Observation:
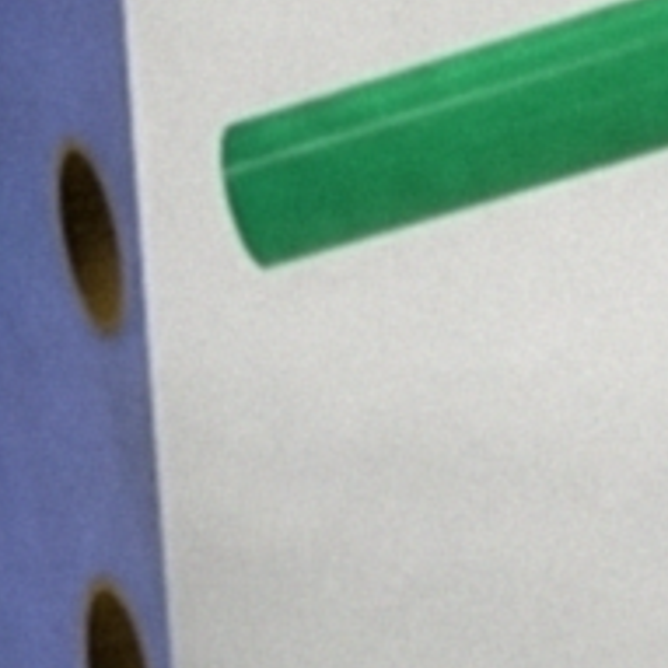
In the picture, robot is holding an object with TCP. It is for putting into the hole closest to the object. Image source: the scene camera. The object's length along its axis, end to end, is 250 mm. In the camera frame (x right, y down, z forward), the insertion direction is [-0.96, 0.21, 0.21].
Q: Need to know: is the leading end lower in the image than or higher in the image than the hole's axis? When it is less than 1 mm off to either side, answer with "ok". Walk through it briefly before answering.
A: Leading end at (250, 196), hole at (90, 237)
Gap along the axis ≈ 9.5 mm
Pushed straight in, it lands at (90, 234)
Its miss has a component of 2.8 px up in the image
Scale that way ≈ 18.0 px/mm
Offset = 2.8 / 18.0 = 0.2 mm
So: ok

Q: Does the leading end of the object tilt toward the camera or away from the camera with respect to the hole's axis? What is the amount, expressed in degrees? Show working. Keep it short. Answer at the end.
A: If it were straight, the object would be seen about 76° from end-on
It's seen about 72° from end-on
Its back end leans 76 - 72 = 4° toward the camera, so its leading end points away from the camera
So: away, 4°

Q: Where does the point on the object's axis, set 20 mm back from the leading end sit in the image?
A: (589, 96)

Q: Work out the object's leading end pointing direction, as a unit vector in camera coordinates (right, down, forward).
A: [-0.93, 0.24, 0.28]
